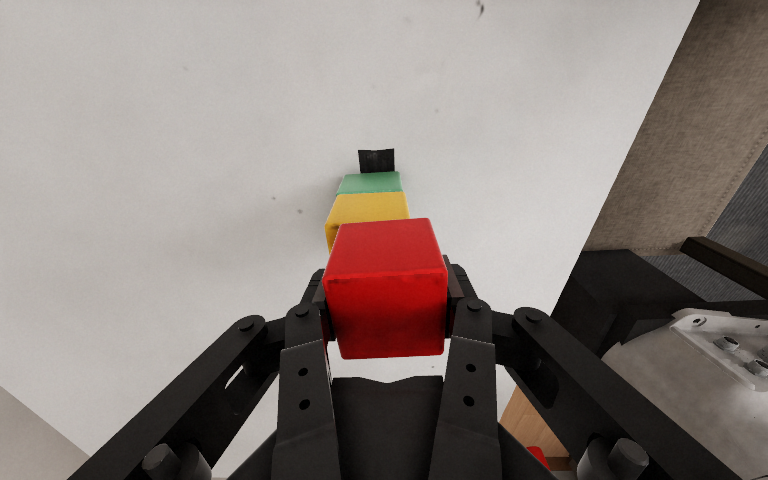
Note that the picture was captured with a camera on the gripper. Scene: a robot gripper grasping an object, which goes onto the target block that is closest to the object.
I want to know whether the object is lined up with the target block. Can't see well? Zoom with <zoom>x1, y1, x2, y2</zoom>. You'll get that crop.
<zoom>300, 180, 500, 380</zoom>
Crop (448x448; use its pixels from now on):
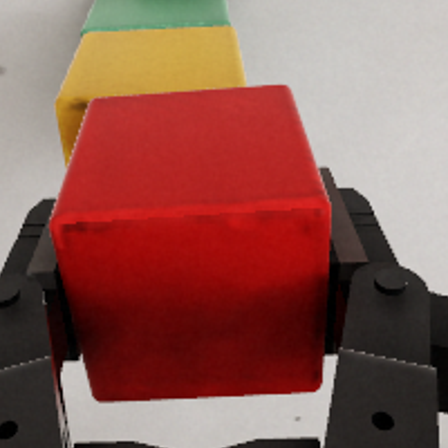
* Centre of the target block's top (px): (157, 179)
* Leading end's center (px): (196, 172)
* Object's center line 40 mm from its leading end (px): (197, 290)
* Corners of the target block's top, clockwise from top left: (52, 102), (249, 93), (248, 245), (80, 252)
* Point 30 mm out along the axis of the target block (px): (151, 260)
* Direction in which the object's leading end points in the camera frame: [0.01, -0.50, 0.86]
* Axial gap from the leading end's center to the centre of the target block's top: 2.2 mm
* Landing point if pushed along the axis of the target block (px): (196, 167)
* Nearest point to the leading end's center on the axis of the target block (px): (157, 184)
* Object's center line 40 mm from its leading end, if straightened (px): (198, 291)
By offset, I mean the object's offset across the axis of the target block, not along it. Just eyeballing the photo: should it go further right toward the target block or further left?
It should go further left.
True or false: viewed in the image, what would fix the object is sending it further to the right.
False
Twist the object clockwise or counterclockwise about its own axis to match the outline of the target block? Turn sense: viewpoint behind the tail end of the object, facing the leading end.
Clockwise
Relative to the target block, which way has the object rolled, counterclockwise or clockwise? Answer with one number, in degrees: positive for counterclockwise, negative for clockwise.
2
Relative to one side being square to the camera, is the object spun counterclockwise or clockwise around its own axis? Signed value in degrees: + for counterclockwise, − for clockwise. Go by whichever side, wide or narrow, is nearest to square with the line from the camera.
4
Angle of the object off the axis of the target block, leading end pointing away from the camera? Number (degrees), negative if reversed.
0
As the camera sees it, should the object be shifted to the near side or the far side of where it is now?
the far side
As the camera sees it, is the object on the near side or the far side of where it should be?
the near side
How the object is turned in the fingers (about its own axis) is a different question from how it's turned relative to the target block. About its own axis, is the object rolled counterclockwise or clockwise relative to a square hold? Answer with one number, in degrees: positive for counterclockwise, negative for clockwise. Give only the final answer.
2
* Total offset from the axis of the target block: 10.5 mm
